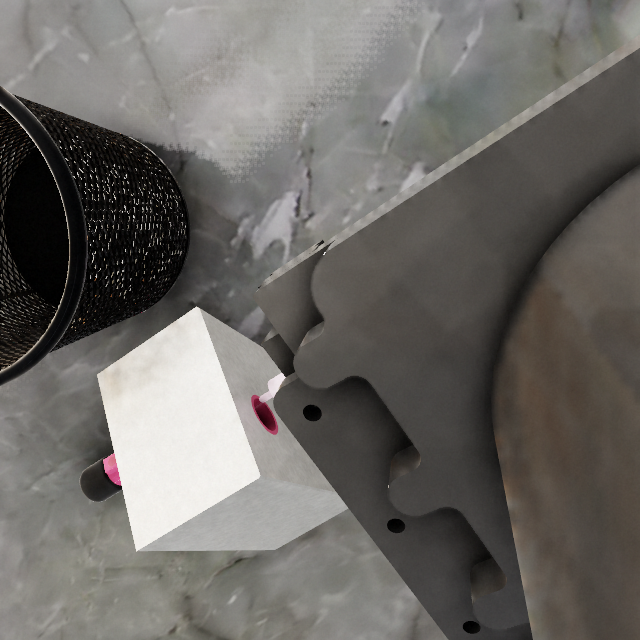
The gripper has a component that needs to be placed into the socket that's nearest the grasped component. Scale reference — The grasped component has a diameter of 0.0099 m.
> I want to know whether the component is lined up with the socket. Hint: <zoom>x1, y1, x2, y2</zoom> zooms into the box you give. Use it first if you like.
<zoom>210, 350, 310, 450</zoom>
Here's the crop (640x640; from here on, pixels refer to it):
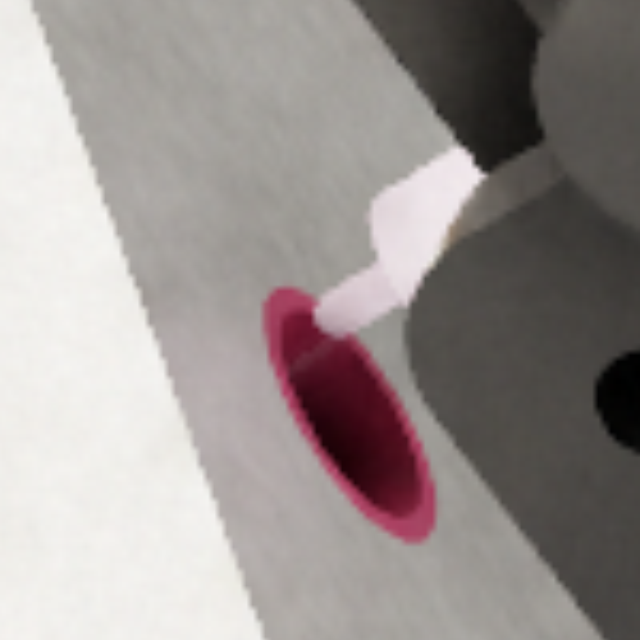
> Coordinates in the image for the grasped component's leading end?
[320, 324]
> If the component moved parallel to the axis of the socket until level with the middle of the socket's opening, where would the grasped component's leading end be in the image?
[300, 336]
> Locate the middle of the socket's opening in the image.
[351, 413]
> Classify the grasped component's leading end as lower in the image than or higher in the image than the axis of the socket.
higher
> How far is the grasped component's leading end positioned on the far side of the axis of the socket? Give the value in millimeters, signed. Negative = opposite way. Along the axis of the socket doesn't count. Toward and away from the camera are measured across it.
-0.5
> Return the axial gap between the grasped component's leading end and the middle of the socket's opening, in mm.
1.2 mm
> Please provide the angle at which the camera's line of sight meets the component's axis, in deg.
65°
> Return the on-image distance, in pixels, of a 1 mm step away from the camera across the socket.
7.1
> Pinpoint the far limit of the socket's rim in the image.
[384, 390]
